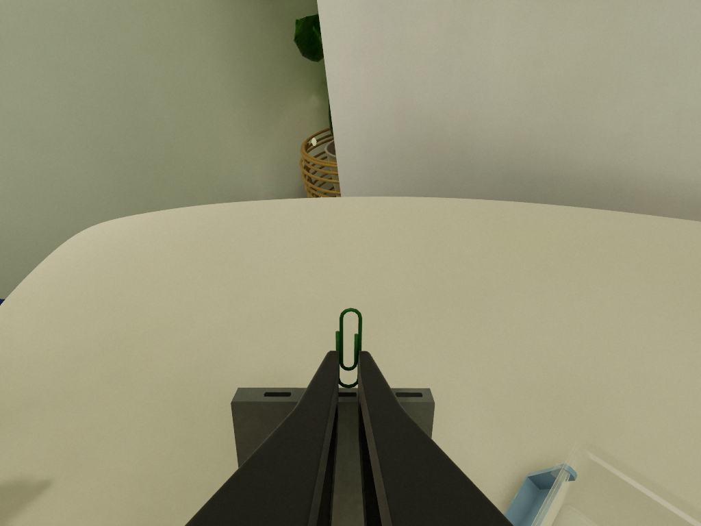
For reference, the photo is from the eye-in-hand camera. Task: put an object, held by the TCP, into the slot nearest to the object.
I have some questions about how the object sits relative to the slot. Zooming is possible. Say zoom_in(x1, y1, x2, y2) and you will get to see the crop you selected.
zoom_in(270, 300, 400, 430)
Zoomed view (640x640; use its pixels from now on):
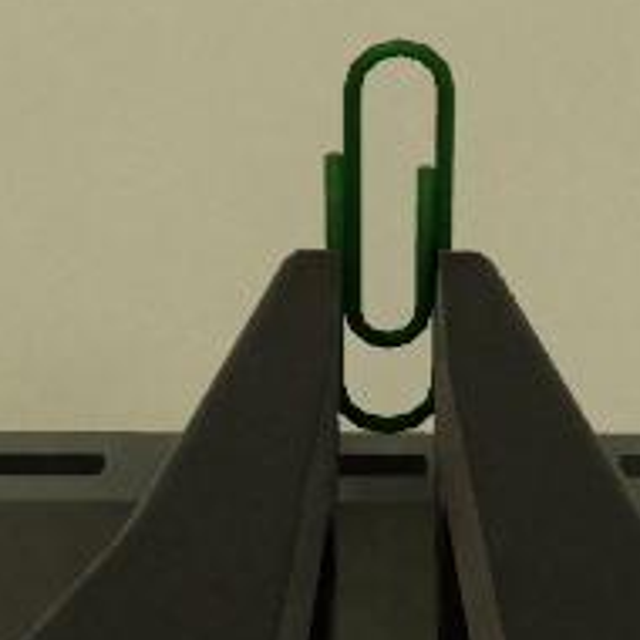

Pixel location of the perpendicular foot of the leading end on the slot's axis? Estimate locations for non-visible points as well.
(362, 396)

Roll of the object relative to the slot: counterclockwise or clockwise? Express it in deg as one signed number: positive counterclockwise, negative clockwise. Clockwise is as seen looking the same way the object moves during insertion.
+1

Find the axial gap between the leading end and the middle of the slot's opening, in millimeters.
6 mm

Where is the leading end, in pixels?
(387, 433)

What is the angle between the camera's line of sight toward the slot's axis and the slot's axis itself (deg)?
51°

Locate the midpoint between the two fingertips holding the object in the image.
(387, 322)

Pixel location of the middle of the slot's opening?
(362, 465)

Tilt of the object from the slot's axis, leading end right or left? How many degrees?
0°

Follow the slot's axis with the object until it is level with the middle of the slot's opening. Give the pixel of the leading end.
(387, 503)

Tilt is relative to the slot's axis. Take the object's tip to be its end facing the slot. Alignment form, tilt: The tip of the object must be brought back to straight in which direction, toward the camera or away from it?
The tip must be brought back 2° toward the camera.

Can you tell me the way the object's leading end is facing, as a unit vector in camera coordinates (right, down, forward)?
[-0.01, 0.94, 0.34]

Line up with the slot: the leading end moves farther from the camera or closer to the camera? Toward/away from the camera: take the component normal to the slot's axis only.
Farther

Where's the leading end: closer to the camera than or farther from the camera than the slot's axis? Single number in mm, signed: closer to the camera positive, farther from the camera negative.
+4

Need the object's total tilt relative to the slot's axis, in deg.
2°

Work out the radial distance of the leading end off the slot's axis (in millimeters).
4 mm
